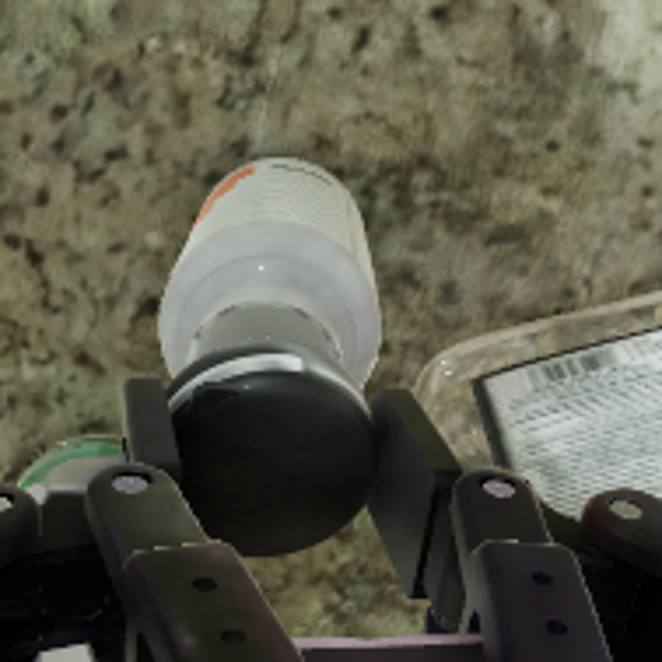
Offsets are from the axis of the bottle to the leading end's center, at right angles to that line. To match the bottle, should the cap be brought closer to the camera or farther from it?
Closer

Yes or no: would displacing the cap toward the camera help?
Yes

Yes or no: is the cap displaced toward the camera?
No

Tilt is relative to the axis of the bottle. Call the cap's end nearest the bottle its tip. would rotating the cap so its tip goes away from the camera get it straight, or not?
yes

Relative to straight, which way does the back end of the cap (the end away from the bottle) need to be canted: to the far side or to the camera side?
Camera side

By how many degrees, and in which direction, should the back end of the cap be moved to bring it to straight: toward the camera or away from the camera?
9°, toward the camera

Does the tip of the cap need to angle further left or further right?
Further right

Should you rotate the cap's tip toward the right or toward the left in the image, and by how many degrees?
Toward the right, 11°
